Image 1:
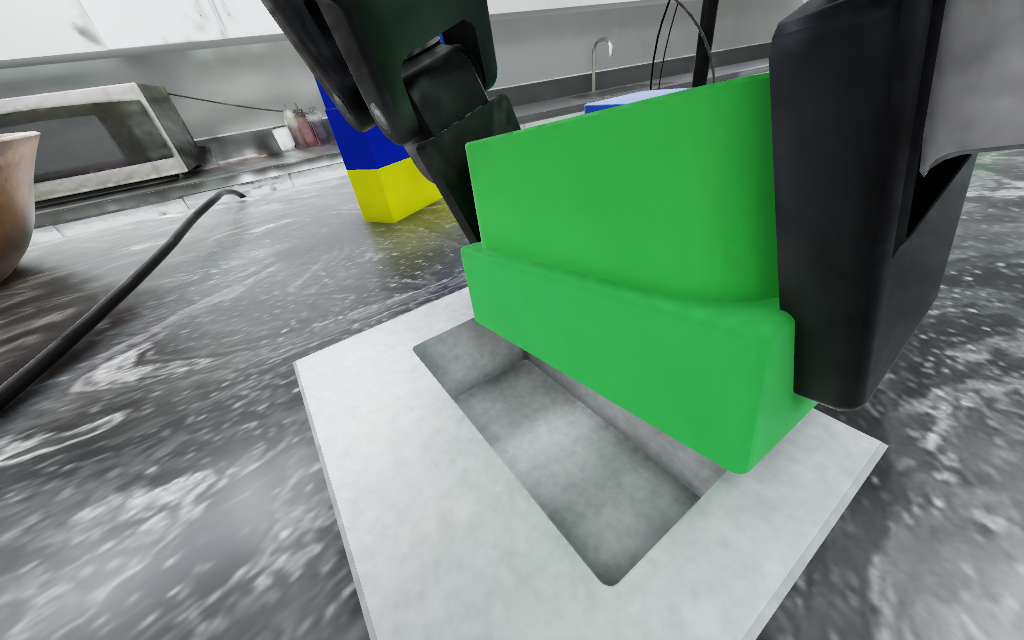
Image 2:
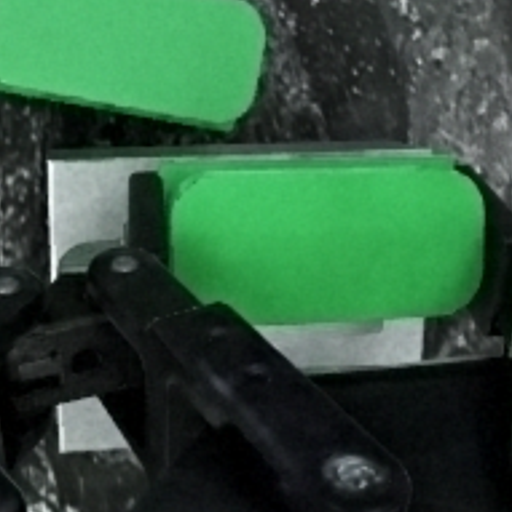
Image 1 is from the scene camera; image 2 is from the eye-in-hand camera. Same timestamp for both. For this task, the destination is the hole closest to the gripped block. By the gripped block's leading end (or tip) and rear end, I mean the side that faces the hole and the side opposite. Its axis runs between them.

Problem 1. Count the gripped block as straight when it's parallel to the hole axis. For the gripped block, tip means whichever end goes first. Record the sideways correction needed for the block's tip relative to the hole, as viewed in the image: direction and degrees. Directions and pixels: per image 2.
Left, 8°
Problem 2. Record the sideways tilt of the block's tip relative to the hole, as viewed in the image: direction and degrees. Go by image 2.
Right, 8°
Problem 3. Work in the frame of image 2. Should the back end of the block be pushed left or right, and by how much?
Right, 8°
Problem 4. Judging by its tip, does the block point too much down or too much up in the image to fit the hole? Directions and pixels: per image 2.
down
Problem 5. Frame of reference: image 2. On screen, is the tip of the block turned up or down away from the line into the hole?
down
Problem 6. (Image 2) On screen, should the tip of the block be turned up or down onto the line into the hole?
up
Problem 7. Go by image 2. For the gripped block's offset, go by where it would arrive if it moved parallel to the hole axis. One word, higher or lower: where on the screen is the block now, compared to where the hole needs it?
higher
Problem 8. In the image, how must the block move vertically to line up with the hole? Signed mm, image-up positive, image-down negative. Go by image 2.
-14.4 mm
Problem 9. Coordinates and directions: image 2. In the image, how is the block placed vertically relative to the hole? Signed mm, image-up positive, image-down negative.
+14.4 mm
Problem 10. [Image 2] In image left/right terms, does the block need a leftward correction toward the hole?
Yes
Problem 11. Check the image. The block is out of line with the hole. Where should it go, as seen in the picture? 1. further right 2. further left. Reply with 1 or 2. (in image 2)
2
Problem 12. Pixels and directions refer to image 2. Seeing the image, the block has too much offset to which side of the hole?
The right
